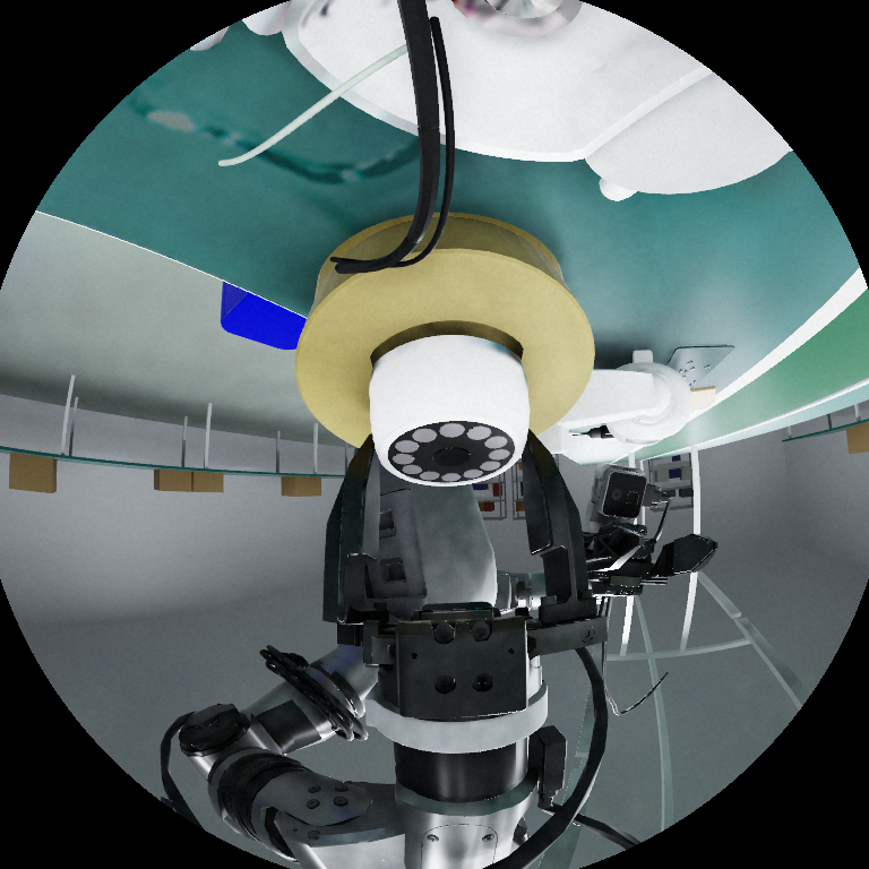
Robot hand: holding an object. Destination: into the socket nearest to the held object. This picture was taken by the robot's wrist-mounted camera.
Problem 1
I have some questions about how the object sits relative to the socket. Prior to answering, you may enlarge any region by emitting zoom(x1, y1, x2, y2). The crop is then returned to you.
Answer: zoom(350, 210, 660, 520)
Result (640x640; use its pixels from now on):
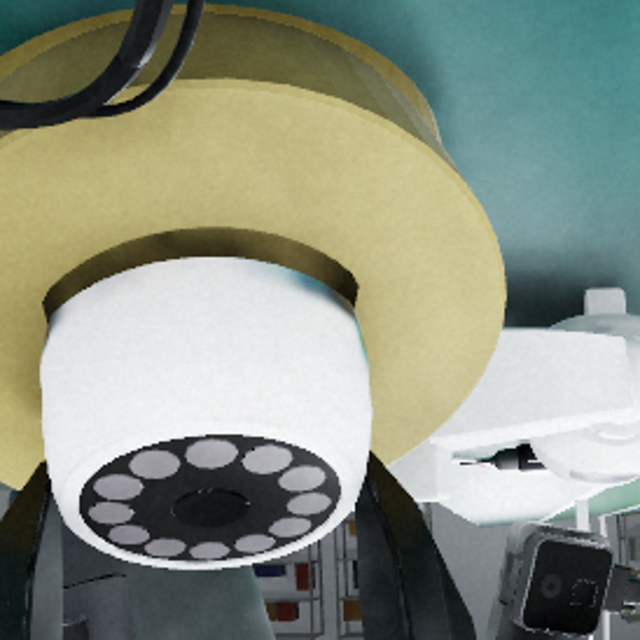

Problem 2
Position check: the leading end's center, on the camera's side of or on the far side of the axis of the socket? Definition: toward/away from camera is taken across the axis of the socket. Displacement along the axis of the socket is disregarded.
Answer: far side

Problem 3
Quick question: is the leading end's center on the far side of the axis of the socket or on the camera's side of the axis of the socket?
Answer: far side

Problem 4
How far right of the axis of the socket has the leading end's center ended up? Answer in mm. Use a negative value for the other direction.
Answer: -0.5

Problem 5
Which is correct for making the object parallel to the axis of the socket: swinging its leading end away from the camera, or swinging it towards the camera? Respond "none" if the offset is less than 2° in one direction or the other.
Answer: none
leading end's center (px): [202, 395]
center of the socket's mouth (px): [203, 376]
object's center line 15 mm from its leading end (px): [206, 451]
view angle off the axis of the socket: 49.9°
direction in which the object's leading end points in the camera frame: [-0.03, -0.84, 0.54]
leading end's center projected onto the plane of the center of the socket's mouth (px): [201, 384]
